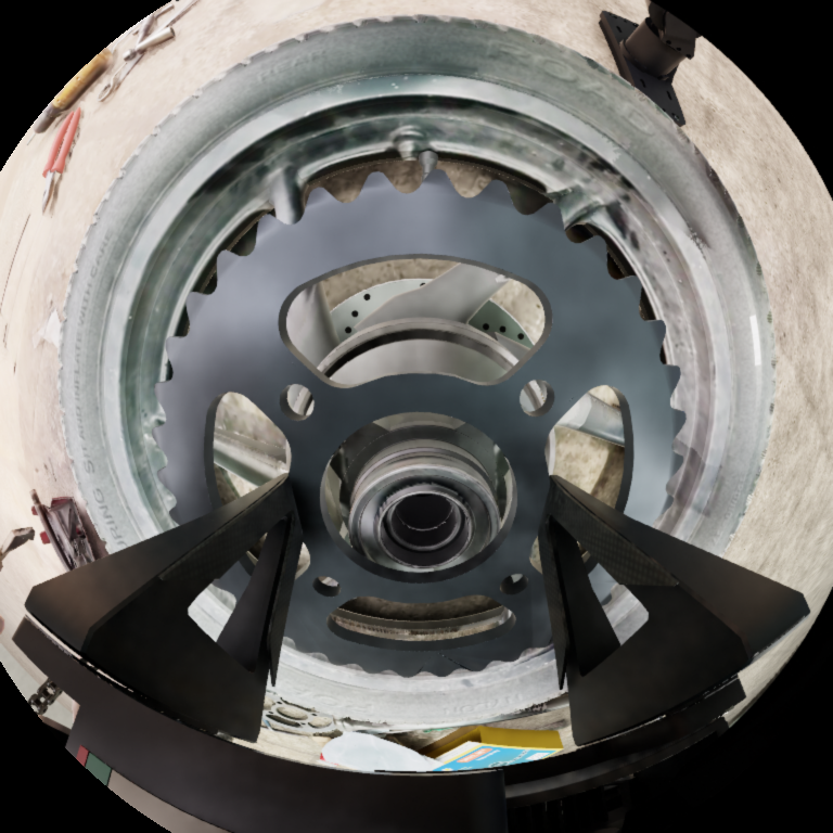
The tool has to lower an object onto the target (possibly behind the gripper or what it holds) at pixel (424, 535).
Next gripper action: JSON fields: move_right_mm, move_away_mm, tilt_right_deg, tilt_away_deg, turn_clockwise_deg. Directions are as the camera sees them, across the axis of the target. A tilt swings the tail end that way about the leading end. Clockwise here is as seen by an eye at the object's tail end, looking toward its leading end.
{"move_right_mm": 1.6, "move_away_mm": 18.5, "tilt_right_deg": 1, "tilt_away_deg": -1, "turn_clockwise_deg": 0}
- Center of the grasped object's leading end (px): [418, 500]
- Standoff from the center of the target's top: 7.6 mm
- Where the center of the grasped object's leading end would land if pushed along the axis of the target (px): [418, 489]
